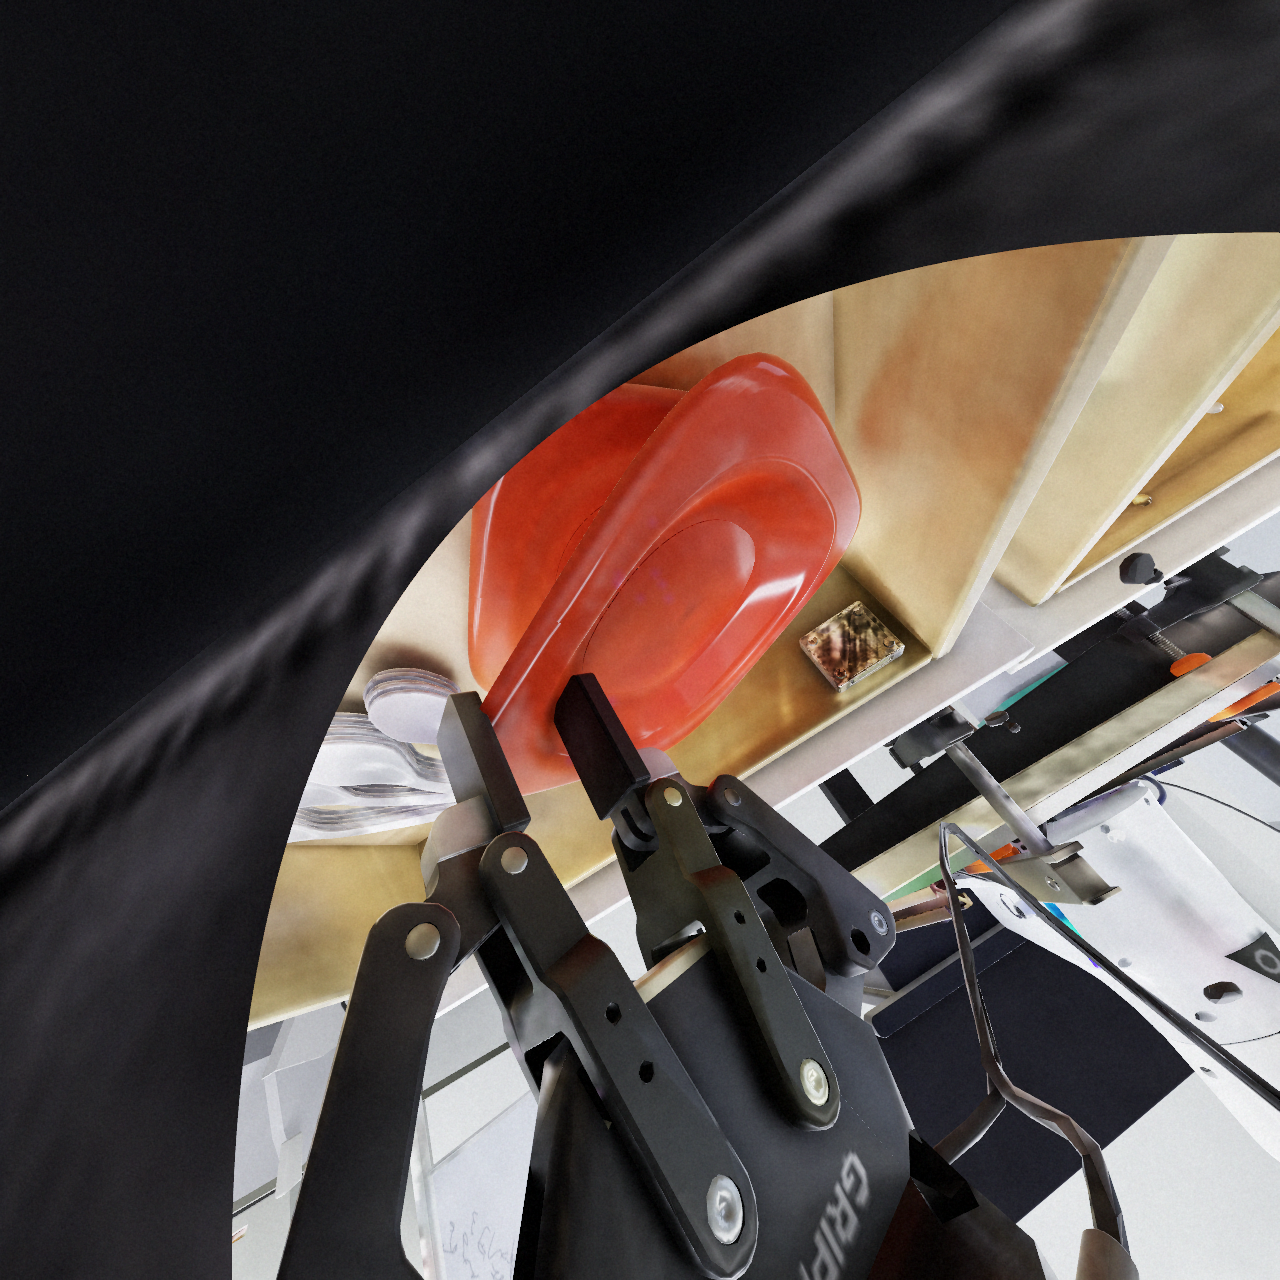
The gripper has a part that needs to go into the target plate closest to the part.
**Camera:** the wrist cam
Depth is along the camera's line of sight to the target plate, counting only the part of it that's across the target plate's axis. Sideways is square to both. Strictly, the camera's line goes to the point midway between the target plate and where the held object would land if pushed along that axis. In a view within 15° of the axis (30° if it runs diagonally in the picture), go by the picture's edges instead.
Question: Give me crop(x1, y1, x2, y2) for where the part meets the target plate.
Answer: crop(160, 0, 940, 780)
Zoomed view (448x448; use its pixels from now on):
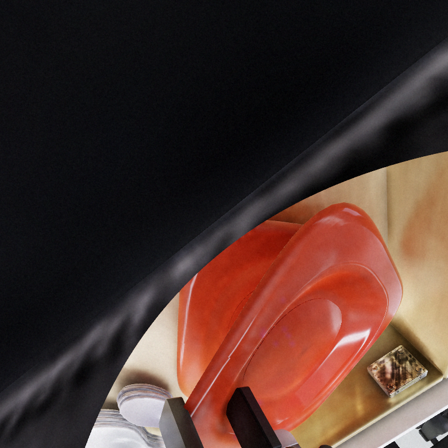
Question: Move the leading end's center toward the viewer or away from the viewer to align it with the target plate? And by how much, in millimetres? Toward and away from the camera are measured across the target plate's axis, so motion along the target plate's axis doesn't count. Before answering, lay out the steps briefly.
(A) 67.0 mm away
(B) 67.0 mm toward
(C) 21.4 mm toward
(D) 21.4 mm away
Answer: Leading end at (295, 353), target plate at (282, 334)
Gap along the axis ≈ 34.6 mm
Pushed straight in, it lands at (272, 319)
Its miss has a component of 18.0 px toward the viewer
Scale that way ≈ 0.84 px/mm
Offset = 18.0 / 0.84 = 21.4 mm
=> D
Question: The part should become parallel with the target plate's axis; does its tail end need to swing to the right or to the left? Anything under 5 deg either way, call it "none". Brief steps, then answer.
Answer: Leading end at (295, 353)
10 mm back along its center line: (305, 362)
If it were straight, that would be at (302, 364)
The difference has a component of 3.1 px to the right
At about 1.59 px/mm, that's 3.1 / 1.59 = 1.9 mm
Its tail end leans asin(1.9 / 10) = 11° that way, so its leading end points to the left
=> left
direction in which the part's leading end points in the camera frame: [-0.61, -0.64, 0.46]
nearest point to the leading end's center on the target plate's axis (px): (304, 366)
